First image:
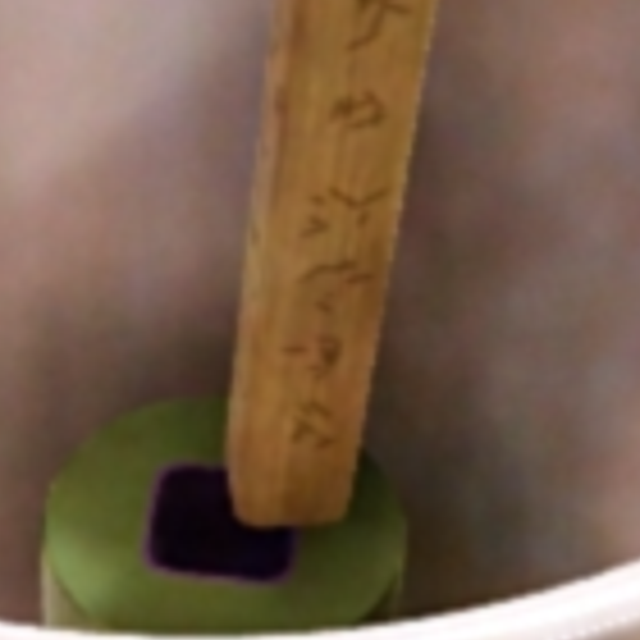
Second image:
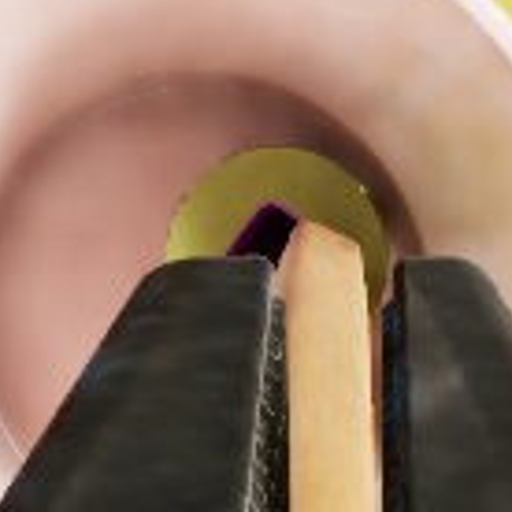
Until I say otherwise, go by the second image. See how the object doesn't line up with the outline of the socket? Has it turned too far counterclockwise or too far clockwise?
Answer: counterclockwise
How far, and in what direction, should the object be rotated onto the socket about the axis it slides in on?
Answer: 13.8 degrees clockwise
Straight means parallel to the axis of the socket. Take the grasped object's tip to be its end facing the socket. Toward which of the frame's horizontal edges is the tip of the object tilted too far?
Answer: Toward the top edge
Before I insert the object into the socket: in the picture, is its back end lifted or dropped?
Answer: Dropped
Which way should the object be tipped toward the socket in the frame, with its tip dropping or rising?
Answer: dropping
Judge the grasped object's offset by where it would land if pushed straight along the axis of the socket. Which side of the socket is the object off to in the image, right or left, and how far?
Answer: Right, 4.1 mm
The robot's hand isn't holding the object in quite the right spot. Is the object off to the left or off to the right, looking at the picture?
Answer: It's off to the right.
